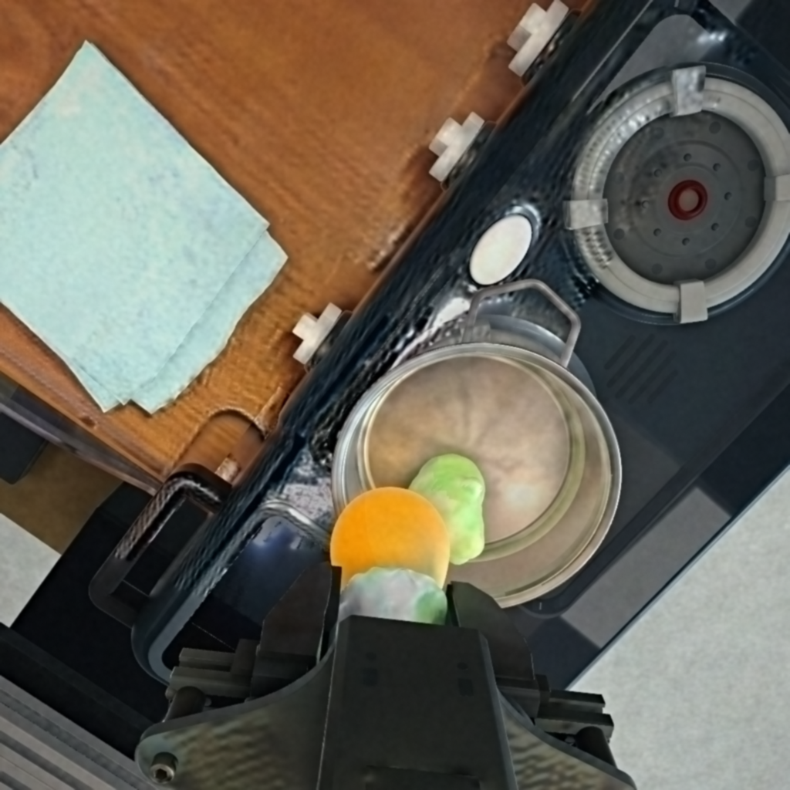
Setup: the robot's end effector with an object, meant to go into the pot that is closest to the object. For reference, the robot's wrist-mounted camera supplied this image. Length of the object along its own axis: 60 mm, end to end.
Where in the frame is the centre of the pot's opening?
(476, 485)
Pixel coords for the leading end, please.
(390, 535)
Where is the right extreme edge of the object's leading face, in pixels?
(443, 530)
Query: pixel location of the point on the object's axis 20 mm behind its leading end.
(389, 565)
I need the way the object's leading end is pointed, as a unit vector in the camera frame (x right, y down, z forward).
[-0.01, -0.29, 0.96]
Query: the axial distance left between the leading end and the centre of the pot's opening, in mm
7.6
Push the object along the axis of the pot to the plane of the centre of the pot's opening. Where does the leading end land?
(390, 524)
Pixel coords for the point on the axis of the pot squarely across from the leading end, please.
(478, 494)
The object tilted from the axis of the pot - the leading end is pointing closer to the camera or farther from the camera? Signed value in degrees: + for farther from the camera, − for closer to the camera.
-1
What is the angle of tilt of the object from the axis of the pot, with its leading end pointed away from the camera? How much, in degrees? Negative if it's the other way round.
-1
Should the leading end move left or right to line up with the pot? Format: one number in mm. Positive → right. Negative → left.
30.9
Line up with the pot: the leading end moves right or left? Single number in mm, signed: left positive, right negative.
-30.9
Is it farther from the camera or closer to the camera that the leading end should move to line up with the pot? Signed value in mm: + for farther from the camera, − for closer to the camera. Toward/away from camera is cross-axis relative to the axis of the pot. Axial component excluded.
-12.4
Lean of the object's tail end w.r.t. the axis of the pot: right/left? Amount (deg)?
1° right
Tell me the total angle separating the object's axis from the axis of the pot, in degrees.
1
